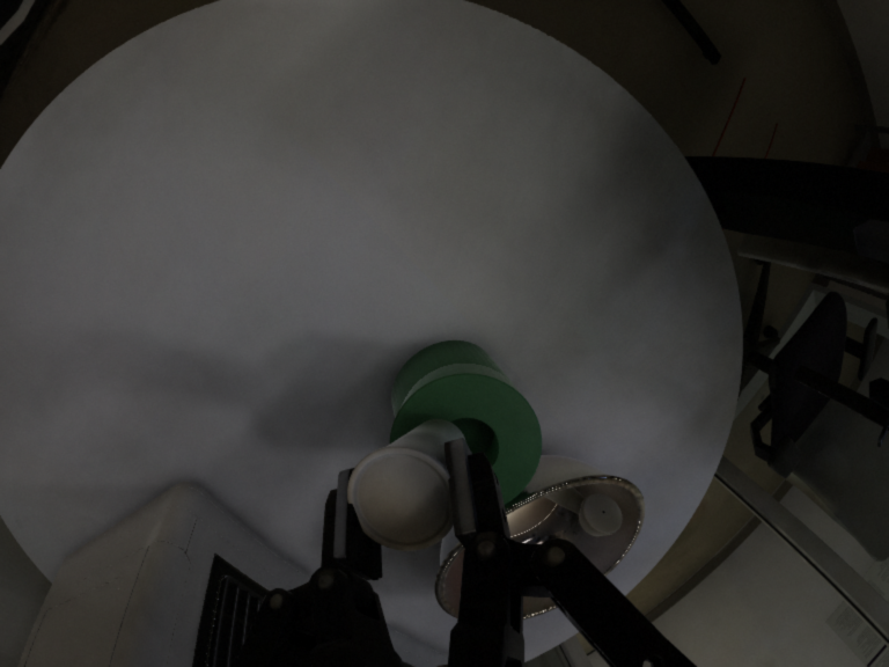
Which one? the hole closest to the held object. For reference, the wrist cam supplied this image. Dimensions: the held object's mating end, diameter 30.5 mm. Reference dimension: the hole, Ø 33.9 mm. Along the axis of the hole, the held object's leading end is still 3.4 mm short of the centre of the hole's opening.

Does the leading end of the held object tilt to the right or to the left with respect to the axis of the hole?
Right
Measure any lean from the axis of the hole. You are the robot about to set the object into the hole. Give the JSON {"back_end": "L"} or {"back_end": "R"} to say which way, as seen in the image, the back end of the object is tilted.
{"back_end": "L"}
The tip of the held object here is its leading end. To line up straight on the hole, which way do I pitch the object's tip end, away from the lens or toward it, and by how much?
Toward the lens, 6°
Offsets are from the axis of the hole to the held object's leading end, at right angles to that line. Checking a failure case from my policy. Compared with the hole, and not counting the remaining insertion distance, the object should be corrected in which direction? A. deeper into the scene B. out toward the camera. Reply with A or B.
A
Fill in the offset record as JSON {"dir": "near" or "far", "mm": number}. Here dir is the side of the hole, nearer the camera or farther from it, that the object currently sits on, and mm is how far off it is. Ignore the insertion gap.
{"dir": "near", "mm": 2.8}
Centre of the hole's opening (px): [466, 449]
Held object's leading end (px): [438, 446]
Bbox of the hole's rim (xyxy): [433, 417, 499, 478]
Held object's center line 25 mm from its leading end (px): [429, 459]
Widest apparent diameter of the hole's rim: 66 px
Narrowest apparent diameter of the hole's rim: 61 px
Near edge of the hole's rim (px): [466, 417]
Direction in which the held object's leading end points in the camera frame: [0.14, 0.05, 0.99]
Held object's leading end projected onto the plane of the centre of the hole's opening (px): [438, 444]
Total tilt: 9 deg
